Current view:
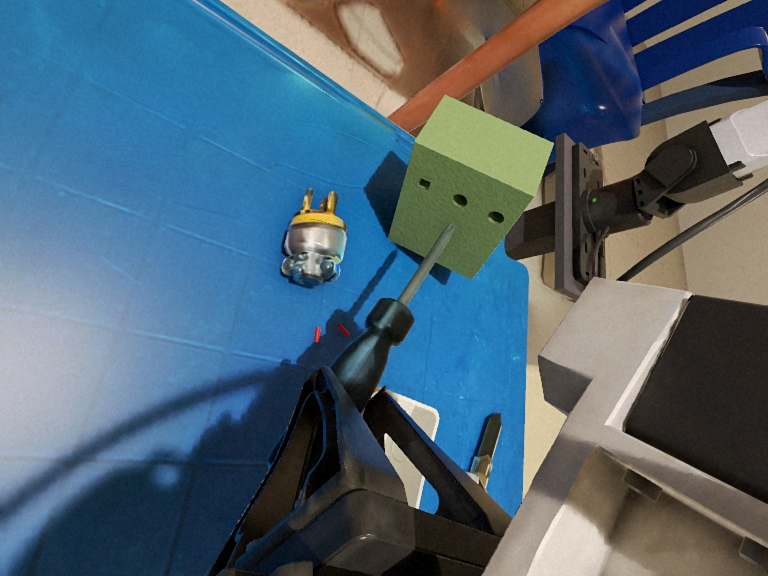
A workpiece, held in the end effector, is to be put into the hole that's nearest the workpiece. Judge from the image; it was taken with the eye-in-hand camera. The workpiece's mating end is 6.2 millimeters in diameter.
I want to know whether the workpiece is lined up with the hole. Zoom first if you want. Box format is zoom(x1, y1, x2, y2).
zoom(400, 170, 500, 270)
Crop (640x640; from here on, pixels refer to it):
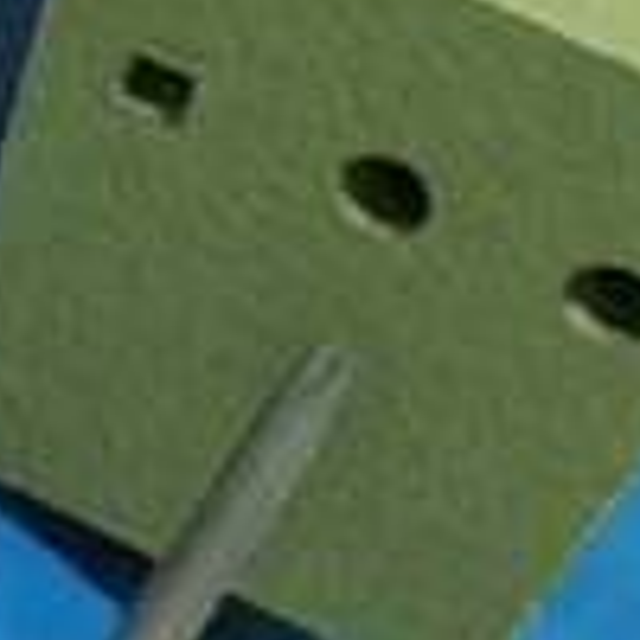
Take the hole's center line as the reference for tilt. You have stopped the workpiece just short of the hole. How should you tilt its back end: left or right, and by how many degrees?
Right, 5°
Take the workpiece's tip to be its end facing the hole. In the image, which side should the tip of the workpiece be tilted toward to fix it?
Left
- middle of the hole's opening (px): [381, 196]
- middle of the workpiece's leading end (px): [344, 342]
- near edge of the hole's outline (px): [398, 161]
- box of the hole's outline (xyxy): [331, 155, 431, 237]
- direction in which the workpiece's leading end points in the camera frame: [0.50, -0.72, 0.48]
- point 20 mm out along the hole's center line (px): [309, 340]
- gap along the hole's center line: 16 mm
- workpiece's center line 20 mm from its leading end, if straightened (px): [269, 497]
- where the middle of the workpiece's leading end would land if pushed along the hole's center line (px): [401, 225]
